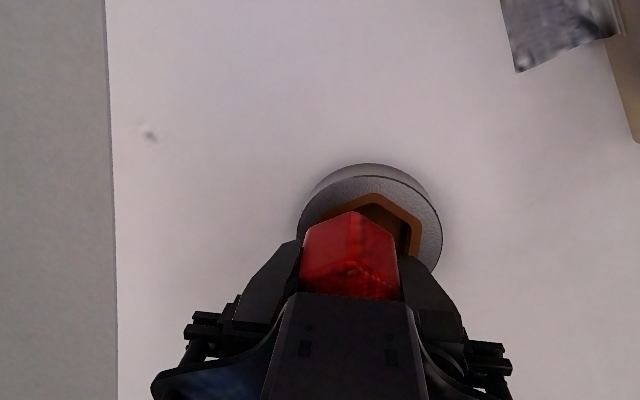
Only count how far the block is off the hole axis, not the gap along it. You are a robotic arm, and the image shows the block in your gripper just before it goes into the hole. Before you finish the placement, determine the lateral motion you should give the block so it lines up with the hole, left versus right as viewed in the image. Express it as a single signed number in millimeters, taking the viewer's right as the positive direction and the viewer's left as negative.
+9.2 mm
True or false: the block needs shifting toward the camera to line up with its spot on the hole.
False
